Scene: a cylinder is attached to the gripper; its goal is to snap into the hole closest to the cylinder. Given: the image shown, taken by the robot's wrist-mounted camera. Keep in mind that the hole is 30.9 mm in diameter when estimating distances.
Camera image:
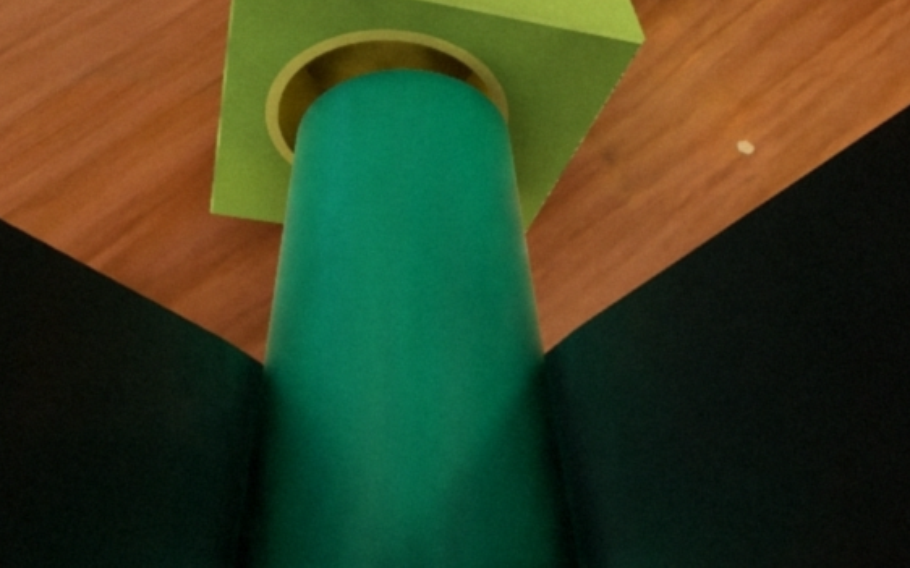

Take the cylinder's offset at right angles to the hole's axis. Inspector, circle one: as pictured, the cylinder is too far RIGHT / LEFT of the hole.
Right
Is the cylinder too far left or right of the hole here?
right
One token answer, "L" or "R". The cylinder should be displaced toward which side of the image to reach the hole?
L
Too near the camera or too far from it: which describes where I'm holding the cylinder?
Too far from it.
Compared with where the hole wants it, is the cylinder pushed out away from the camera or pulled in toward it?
Pushed out
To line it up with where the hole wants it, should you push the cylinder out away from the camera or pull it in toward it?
Pull in
